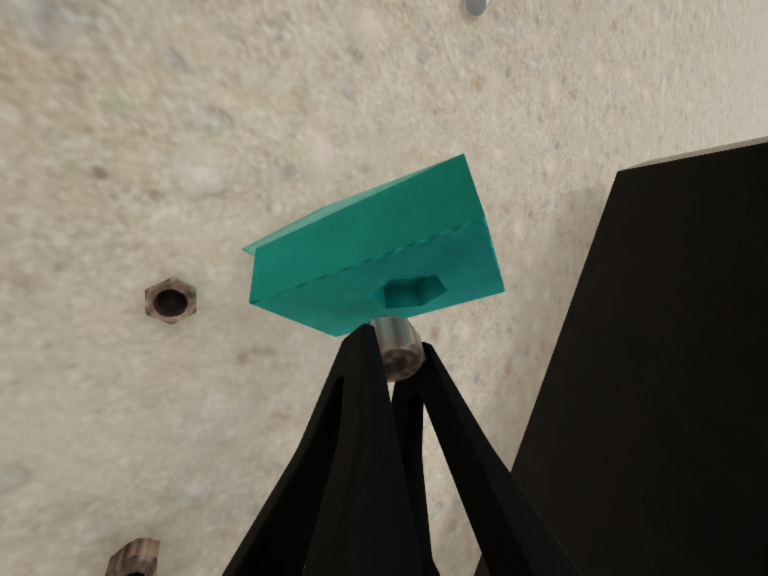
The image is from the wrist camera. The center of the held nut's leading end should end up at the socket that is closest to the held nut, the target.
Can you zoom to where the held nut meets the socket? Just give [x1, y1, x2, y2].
[300, 230, 510, 440]
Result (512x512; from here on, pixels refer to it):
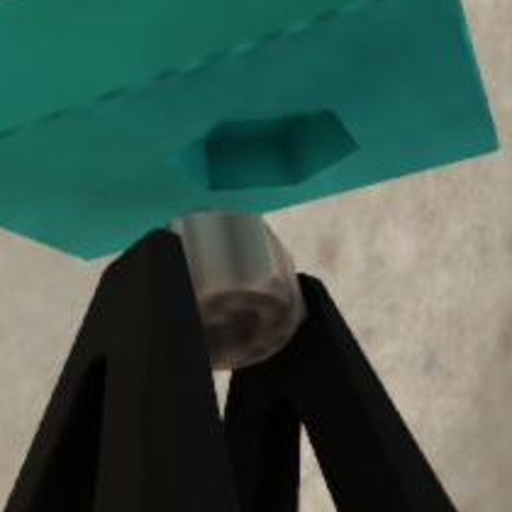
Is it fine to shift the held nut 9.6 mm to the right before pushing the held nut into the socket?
No. Tilt the held nut's back end 3° to the left and 20° away from the viewer, pivoting on its leading end. Then make that move, and slide it straight in.
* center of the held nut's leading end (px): (207, 236)
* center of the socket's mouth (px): (265, 154)
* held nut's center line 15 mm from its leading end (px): (223, 330)
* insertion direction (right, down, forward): [-0.10, -0.89, 0.45]
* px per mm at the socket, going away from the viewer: 3.0
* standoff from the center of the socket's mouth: 10.6 mm
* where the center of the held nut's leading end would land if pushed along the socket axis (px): (200, 168)
